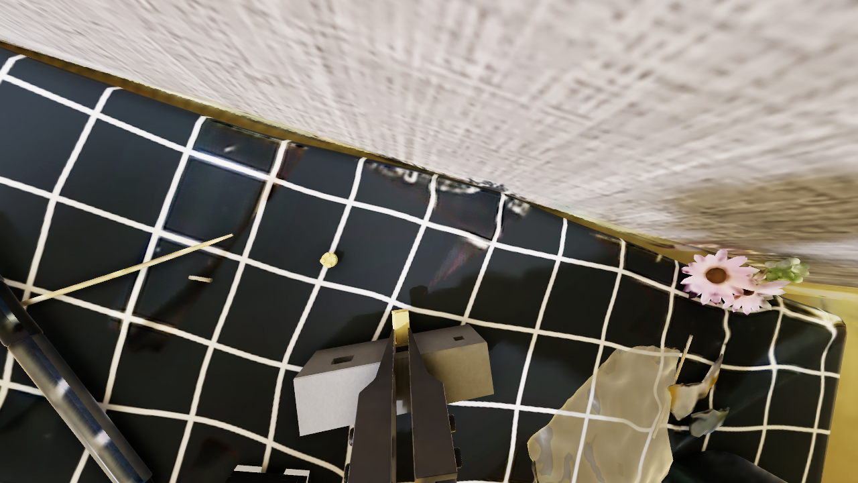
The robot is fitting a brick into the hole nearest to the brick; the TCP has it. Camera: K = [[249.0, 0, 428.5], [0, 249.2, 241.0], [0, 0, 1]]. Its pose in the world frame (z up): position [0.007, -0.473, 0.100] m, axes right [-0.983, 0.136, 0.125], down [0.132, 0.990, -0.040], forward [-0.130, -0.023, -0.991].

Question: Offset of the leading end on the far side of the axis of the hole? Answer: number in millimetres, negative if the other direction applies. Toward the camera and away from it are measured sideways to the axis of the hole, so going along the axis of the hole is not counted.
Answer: 4.0
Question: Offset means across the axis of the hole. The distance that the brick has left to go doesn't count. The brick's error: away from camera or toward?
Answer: Away from the camera.
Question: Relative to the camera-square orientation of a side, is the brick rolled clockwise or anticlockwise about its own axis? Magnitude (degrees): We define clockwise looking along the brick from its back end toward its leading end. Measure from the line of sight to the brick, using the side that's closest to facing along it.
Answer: Can't tell exactly from this view: probably between 5 degrees clockwise and 25 degrees anticlockwise. A closer look or another angle would help.
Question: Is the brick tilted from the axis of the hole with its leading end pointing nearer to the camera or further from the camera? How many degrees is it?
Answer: 1 degree nearer
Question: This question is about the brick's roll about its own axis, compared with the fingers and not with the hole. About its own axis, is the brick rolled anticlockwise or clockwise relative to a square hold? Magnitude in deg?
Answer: Unclear from this view: probably between 2 degrees clockwise and 28 degrees anticlockwise. I'd look again from closer, or from another side.
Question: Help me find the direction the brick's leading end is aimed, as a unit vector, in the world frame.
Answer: [0.07, 1.00, 0.02]
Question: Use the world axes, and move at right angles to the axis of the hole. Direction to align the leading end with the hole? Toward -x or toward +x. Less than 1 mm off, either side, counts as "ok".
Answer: ok
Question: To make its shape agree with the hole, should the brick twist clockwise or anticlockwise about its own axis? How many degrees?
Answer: Unclear from this view: somewhere between 22 degrees clockwise and 8 degrees anticlockwise. A closer look or another angle would help.
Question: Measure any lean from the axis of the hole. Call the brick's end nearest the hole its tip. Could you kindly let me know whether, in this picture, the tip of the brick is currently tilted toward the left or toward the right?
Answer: The tip is tilted toward the left.
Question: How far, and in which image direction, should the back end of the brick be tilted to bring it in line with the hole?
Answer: 4° to the left
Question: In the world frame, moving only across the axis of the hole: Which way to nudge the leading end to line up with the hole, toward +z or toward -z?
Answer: +z
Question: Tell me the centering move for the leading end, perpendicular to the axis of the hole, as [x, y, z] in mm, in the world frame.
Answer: [0.3, 0.0, 4.0]
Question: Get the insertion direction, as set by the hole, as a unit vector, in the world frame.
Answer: [0.00, 1.00, 0.00]
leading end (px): (402, 342)
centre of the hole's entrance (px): (402, 348)
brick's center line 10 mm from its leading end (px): (401, 321)
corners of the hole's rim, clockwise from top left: (392, 347), (412, 344), (412, 349), (392, 353)
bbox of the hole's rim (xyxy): [392, 344, 412, 353]
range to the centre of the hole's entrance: 13.1 cm
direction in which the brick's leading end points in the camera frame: [0.07, 1.00, -0.05]
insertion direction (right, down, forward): [0.13, 0.99, -0.02]
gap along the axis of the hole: 1.7 mm
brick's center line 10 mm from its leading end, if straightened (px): (399, 321)
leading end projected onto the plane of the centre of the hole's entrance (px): (402, 345)
